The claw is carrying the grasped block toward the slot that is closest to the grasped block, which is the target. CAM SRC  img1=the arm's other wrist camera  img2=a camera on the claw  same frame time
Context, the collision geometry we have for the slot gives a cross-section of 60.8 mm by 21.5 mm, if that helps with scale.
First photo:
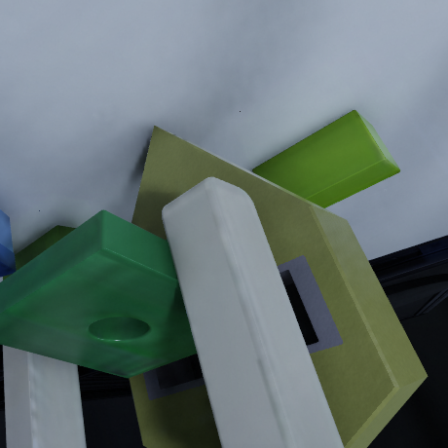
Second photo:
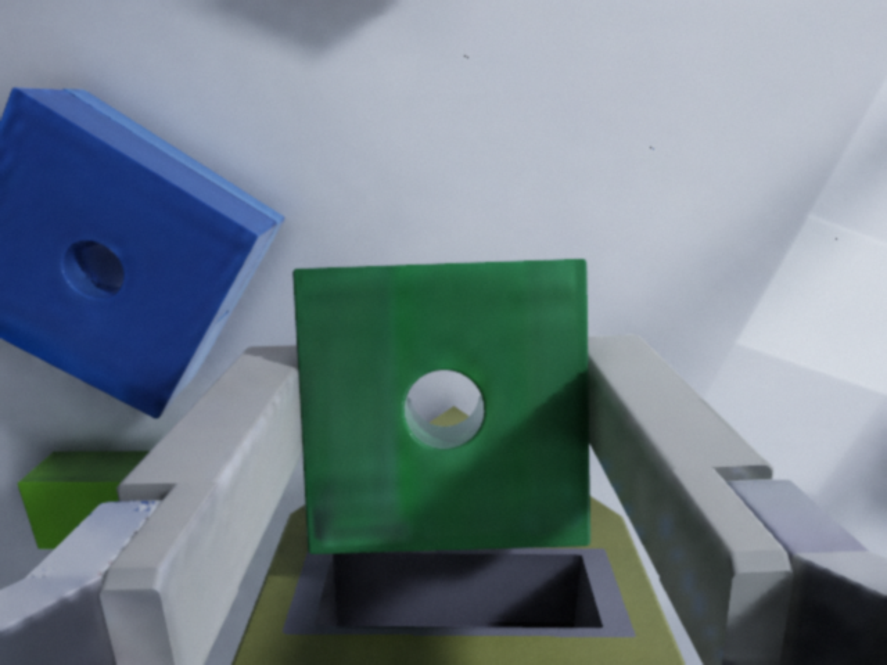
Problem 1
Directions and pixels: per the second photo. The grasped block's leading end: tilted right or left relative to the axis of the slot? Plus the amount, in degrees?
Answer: Right, 3°
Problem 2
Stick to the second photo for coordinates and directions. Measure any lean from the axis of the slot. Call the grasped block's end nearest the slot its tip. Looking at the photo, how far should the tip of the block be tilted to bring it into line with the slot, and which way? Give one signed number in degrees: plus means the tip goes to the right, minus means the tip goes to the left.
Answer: -3°
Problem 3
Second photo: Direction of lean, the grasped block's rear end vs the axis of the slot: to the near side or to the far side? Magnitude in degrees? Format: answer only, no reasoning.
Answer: Far side, 16°
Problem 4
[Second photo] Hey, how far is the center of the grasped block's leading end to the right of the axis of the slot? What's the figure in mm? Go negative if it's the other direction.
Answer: -2
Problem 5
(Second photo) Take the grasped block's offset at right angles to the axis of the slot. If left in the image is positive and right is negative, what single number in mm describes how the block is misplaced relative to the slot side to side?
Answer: +2 mm
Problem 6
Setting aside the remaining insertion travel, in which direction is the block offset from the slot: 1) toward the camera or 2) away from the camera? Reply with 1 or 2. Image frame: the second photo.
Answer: 2
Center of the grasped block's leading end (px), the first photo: (189, 323)
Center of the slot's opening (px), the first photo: (219, 334)
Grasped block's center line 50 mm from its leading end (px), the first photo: (60, 273)
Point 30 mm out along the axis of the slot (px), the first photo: (162, 337)
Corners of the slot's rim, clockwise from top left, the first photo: (145, 328), (288, 269), (319, 341), (160, 390)
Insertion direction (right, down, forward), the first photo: [0.69, 0.23, 0.69]
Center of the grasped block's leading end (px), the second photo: (449, 530)
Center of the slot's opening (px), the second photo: (457, 587)
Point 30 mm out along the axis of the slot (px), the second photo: (459, 476)
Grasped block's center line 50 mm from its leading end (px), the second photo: (441, 310)
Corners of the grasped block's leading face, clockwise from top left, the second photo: (327, 516), (571, 509), (591, 546), (307, 555)
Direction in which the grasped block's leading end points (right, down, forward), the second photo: [0.03, 1.00, 0.08]
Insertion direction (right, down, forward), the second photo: [0.00, 0.93, 0.36]
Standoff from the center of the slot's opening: 12 mm
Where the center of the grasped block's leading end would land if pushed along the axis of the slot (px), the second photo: (448, 572)
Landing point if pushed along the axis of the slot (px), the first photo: (210, 322)
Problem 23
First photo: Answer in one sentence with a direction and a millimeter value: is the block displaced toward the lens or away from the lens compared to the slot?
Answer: It is displaced 3 mm away from the lens.
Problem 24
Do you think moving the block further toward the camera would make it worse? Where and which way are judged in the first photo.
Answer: No
